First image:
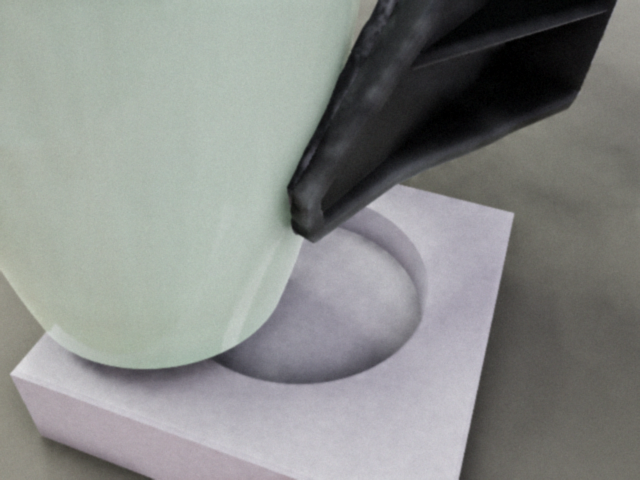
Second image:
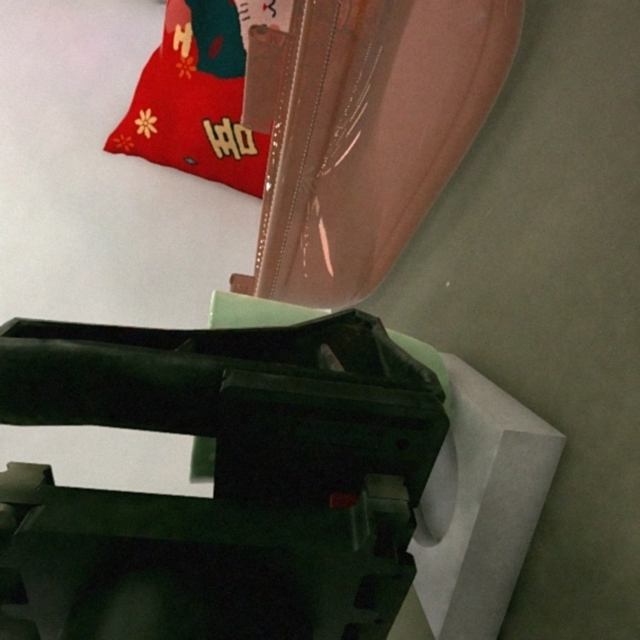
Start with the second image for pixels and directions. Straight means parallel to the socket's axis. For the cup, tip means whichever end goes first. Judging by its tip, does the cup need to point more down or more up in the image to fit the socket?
down
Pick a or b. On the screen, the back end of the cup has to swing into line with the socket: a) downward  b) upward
b
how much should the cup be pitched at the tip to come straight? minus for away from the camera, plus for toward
+4°
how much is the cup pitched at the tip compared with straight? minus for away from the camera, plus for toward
-4°
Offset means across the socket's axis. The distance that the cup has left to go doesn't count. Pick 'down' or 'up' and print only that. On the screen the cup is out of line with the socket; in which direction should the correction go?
down
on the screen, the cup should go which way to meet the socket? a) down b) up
a
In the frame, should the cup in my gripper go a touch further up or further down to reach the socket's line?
down
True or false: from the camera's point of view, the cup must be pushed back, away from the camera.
False
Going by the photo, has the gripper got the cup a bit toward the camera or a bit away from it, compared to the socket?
A bit away from the camera, 1.5 mm.
